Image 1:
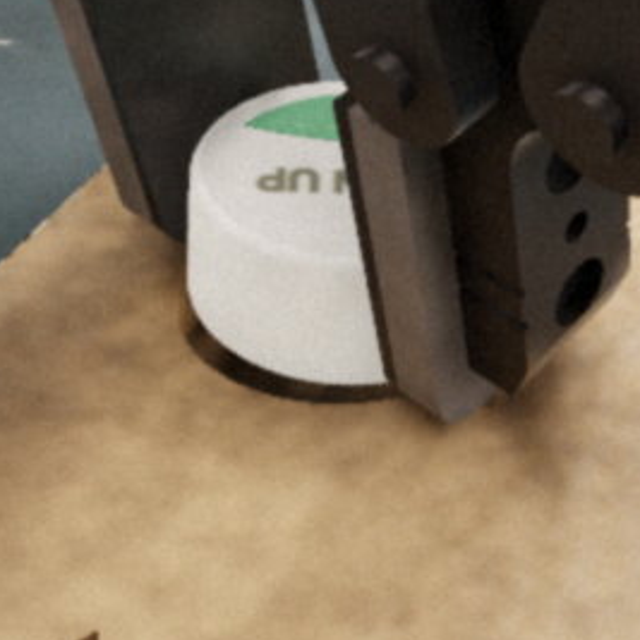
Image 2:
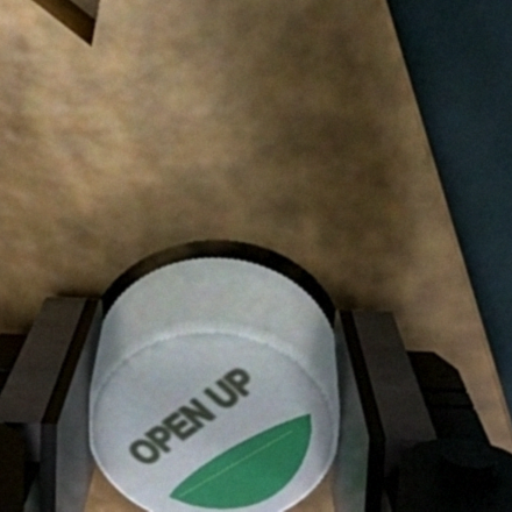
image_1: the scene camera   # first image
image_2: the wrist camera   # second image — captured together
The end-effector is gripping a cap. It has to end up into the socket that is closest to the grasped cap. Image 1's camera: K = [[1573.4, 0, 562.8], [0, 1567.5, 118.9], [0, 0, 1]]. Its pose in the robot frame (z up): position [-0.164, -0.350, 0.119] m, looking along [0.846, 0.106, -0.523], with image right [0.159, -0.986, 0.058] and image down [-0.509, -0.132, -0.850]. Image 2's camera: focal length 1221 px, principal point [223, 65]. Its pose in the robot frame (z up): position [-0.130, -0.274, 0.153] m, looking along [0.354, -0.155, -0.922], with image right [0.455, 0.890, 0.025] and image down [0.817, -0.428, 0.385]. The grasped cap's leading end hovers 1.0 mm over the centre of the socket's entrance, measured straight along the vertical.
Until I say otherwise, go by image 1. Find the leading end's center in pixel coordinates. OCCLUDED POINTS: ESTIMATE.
[349, 277]

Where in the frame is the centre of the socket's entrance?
[348, 289]

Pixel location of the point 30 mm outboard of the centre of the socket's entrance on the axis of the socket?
[343, 20]

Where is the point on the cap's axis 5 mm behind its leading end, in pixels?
[352, 237]

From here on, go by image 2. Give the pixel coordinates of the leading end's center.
[216, 359]

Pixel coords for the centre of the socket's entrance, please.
[214, 351]

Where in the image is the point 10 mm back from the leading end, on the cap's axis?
[213, 411]

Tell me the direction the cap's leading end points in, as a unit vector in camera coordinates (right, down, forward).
[0.04, -0.40, 0.92]

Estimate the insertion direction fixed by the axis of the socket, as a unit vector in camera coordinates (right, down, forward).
[-0.03, -0.39, 0.92]

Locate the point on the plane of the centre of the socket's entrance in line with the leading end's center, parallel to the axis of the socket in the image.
[216, 354]

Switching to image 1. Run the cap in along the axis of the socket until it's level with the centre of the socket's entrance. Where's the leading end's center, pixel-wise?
[350, 285]

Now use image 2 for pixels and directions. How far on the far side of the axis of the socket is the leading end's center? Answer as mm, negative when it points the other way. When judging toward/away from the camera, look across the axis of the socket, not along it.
+1

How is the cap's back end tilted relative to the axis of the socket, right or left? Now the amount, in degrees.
left, 4°

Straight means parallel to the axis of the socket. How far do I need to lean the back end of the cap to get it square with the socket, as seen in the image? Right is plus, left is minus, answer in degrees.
4°

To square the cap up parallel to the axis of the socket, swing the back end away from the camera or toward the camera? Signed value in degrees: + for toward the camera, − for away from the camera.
+1

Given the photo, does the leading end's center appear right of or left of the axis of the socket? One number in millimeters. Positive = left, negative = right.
0

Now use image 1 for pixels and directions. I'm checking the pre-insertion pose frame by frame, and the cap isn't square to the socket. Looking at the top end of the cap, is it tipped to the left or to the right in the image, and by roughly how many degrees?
To the right, about 3°

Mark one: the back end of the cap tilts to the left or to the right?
right
